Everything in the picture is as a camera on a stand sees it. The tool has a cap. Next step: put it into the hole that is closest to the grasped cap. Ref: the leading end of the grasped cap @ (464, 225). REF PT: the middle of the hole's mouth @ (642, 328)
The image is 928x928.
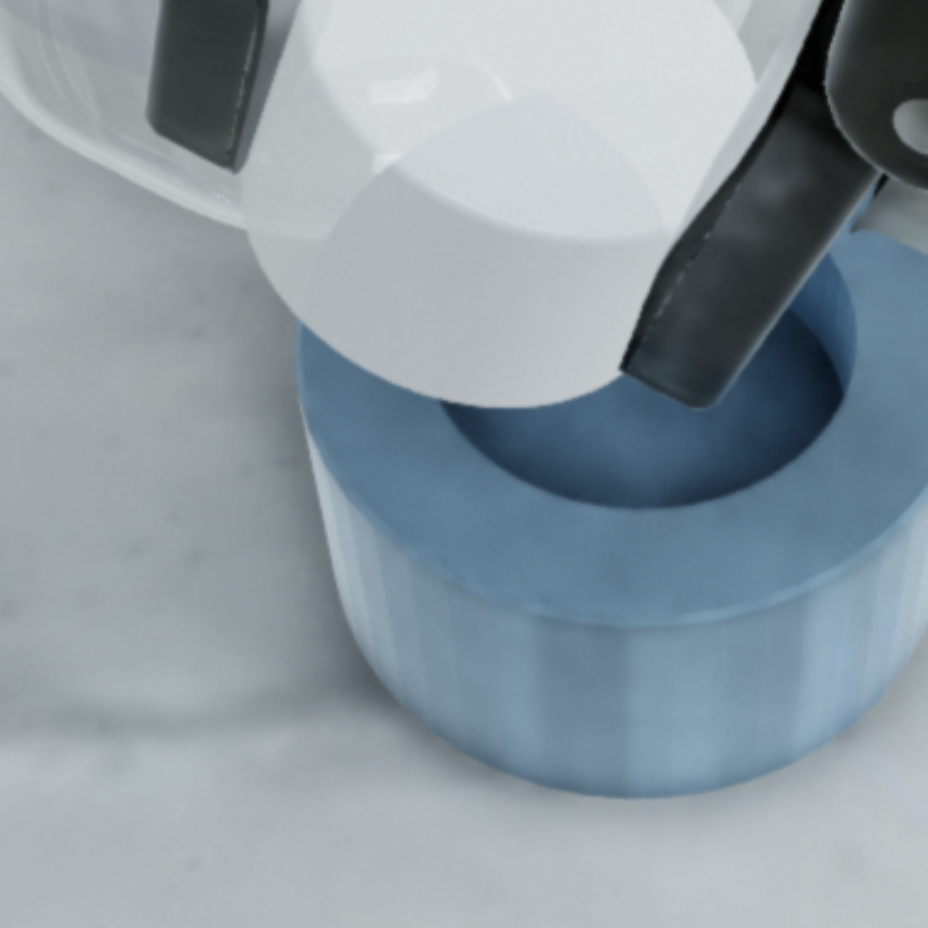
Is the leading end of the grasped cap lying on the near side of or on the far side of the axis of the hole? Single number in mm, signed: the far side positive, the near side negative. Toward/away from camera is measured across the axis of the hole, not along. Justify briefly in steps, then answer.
Bottom at (464, 225), hole at (642, 328)
Gap along the axis ≈ 9.4 mm
Pushed straight in, it lands at (473, 311)
Its miss has a component of 23.5 px to the far side
Scale that way ≈ 11.26 px/mm
Offset = 23.5 / 11.26 = 2.1 mm
So: +2.1
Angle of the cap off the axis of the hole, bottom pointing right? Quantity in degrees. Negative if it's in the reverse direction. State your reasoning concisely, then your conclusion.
Bottom at (464, 225)
10 mm back along its center line: (506, 129)
If it were straight, that would be at (455, 124)
The difference has a component of 50.7 px right
At about 15.84 px/mm, that's 50.7 / 15.84 = 3.2 mm
Its rear end leans asin(3.2 / 10) = 19° that way, so its bottom points left
So: -19
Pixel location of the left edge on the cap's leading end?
(240, 185)
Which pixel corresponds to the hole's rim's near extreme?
(655, 509)
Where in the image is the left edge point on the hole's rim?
(422, 336)
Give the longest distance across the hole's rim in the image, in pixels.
433
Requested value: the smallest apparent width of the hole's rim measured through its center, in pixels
343
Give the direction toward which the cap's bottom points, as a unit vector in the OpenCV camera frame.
[-0.41, 0.53, 0.75]
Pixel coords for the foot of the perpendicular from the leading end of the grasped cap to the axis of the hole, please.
(642, 243)
